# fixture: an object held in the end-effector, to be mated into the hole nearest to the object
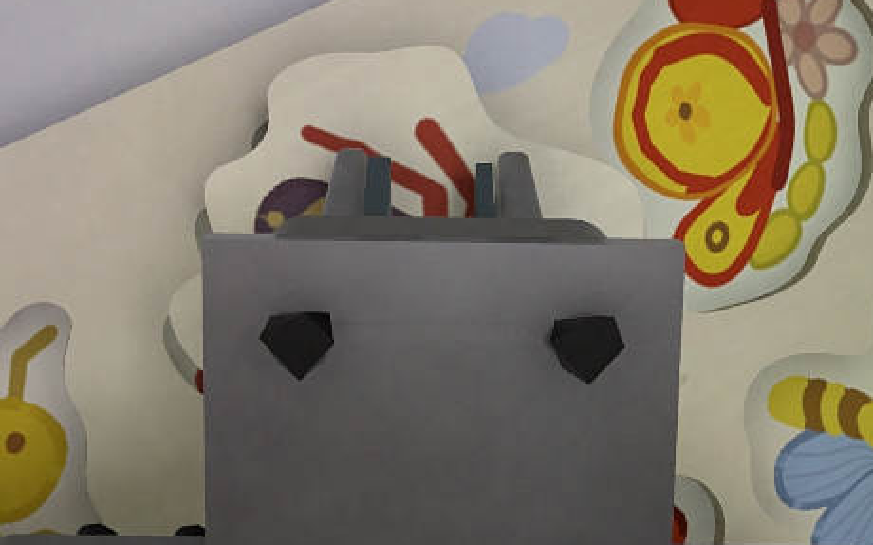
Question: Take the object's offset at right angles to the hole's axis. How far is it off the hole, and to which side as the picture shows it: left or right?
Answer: 2.4 mm to the left
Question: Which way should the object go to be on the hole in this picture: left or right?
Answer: right
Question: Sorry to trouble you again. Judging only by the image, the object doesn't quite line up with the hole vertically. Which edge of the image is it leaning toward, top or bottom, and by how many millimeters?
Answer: Top, 4.1 mm
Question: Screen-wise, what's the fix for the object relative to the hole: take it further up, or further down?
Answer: Take it further down on the screen.
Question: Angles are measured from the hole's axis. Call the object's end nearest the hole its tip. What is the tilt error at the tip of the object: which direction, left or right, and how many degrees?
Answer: Right, 16°
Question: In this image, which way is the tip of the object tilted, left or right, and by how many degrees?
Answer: Right, 16 degrees
